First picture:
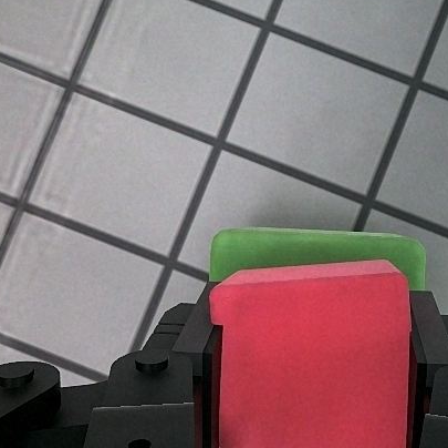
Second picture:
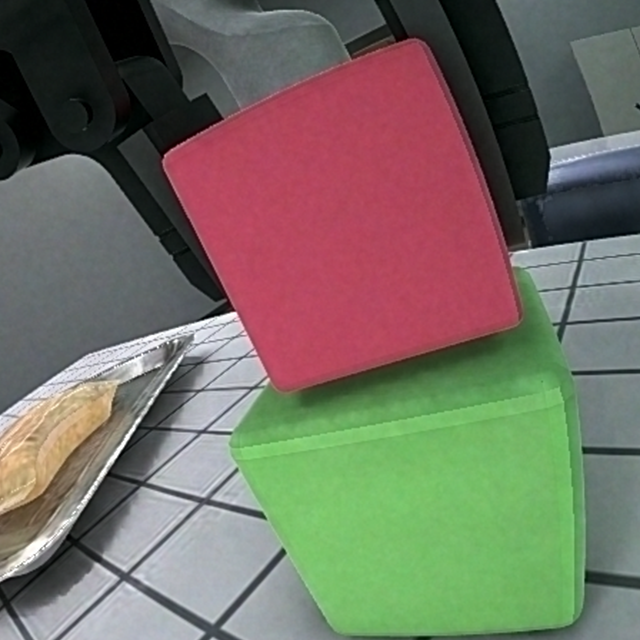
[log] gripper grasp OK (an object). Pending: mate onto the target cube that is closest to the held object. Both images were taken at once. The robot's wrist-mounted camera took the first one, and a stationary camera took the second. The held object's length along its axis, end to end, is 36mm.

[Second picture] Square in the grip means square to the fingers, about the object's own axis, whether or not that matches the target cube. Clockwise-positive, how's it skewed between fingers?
-7°
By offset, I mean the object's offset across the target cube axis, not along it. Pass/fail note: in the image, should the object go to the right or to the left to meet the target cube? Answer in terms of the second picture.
To the left
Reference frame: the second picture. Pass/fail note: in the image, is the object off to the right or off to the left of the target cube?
Off to the right
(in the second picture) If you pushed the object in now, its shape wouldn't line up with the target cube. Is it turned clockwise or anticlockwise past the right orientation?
It's turned anticlockwise past it.
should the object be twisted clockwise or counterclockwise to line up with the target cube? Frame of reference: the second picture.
clockwise
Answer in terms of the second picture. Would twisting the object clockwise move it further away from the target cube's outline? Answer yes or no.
No
